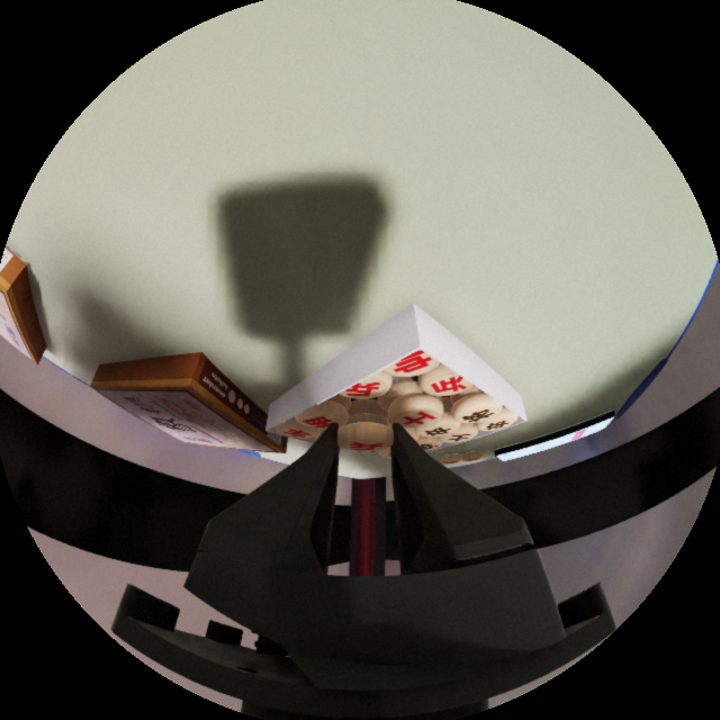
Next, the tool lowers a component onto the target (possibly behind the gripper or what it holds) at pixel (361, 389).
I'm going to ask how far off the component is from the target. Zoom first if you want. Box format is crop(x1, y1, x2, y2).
crop(310, 340, 430, 460)
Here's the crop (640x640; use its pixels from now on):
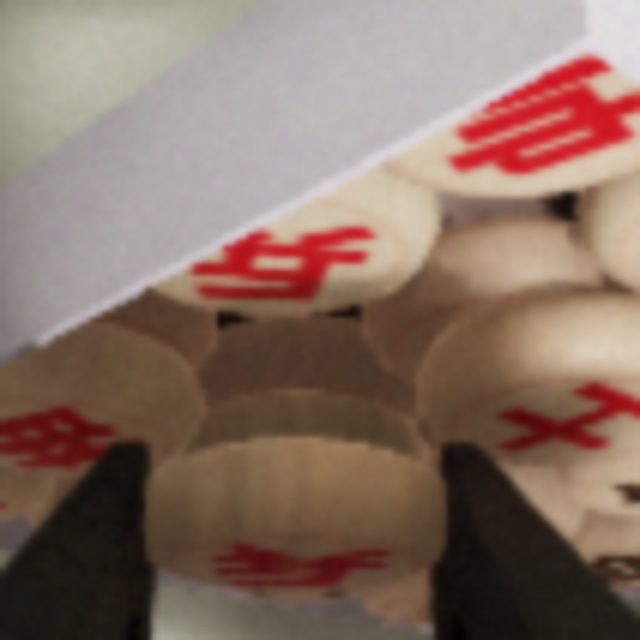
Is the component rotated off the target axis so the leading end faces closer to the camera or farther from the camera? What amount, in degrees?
Closer, 1 deg
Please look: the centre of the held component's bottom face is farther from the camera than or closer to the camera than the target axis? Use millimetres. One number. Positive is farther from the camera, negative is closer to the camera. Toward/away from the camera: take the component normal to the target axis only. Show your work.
Leading end at [294, 476], target at [271, 261]
Gap along the axis ≈ 13.3 mm
Pushed straight on, it lands at [294, 335]
Its miss has a component of 72.9 px farther from the camera
Scale that way ≈ 5.0 px/mm
Offset = 72.9 / 5.0 = 14.6 mm
Answer: 14.6
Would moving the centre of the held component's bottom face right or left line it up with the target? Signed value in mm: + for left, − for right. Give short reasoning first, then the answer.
Leading end at [294, 476], target at [271, 261]
Gap along the axis ≈ 13.3 mm
Pushed straight on, it lands at [294, 335]
Its miss has a component of 23.5 px right
Scale that way ≈ 11.94 px/mm
Offset = 23.5 / 11.94 = 2.0 mm
Answer: 2.0
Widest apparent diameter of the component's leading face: 297 px
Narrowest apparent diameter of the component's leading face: 82 px
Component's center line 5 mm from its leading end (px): [294, 532]
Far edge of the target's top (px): [272, 325]
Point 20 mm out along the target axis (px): [269, 502]
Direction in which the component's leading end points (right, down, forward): [0.01, -0.85, 0.53]
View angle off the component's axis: 74 deg
